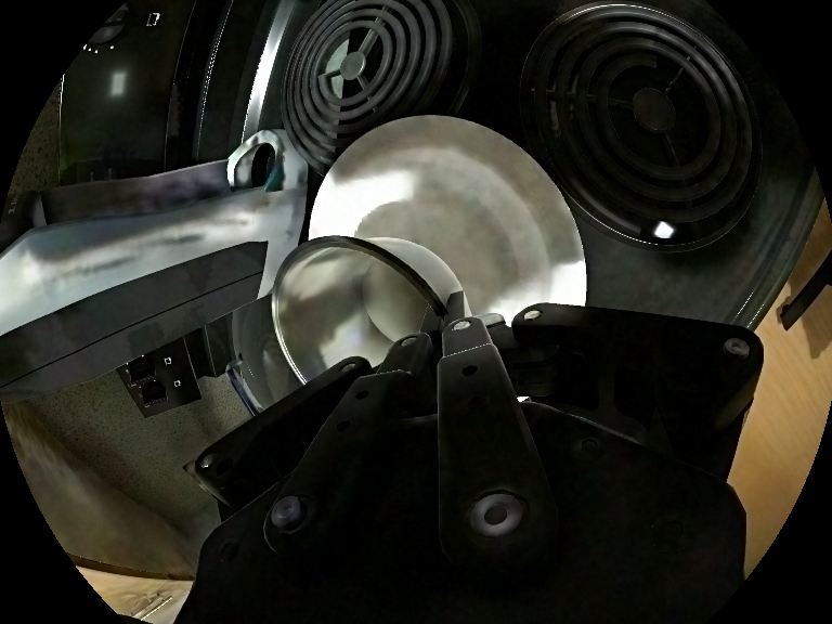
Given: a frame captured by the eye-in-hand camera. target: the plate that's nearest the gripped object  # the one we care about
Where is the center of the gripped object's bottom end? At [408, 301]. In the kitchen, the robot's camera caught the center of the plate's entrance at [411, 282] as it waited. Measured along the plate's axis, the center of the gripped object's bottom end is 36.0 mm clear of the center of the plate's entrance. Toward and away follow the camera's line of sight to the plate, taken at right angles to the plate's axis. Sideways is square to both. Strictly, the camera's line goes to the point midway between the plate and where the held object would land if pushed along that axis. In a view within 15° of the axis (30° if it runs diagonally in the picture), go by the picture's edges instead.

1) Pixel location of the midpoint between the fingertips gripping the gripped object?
[453, 315]

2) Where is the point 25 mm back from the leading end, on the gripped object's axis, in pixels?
[387, 320]

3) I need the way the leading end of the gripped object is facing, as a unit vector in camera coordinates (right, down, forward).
[0.41, -0.41, 0.82]

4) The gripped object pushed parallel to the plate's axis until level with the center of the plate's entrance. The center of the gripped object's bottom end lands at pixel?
[435, 284]

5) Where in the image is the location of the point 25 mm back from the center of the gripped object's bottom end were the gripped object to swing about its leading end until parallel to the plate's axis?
[382, 317]

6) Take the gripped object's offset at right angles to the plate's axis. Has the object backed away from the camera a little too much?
No

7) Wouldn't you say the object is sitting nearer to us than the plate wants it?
Yes

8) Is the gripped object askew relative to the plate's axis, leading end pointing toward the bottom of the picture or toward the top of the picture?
Up

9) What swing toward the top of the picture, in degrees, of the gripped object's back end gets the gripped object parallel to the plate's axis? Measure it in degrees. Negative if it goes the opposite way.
6

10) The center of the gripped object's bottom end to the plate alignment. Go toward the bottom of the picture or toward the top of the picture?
Up

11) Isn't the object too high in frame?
No

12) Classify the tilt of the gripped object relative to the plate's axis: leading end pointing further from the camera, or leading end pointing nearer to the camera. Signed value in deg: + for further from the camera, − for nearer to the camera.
5

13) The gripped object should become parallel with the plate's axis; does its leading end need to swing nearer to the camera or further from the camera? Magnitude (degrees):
5° nearer
